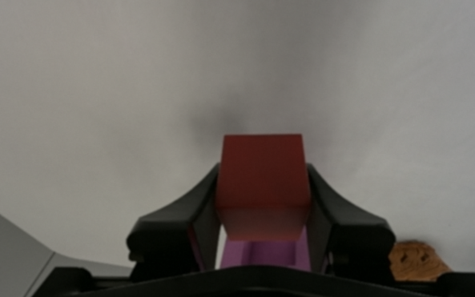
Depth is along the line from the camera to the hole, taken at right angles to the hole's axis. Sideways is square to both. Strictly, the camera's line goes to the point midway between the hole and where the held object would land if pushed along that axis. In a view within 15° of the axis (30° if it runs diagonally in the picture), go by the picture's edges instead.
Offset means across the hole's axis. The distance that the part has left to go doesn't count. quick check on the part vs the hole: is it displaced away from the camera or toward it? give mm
toward the camera, 8 mm
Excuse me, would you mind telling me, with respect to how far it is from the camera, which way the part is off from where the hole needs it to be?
Too near the camera
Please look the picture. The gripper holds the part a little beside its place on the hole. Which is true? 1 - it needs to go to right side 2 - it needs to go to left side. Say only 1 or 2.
2
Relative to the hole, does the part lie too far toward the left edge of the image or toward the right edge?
It lies too far toward the right edge.
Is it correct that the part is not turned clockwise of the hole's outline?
Yes
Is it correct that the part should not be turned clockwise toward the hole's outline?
No
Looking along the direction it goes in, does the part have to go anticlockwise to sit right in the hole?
No
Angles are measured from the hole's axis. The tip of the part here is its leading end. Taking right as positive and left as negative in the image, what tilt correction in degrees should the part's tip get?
10°
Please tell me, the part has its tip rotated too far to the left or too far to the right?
Too far to the left.
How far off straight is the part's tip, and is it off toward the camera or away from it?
11°, away from the camera
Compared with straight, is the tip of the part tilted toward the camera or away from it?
The tip is tilted 11° away from the camera.
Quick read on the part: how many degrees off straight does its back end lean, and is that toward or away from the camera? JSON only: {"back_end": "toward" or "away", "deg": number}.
{"back_end": "toward", "deg": 11}
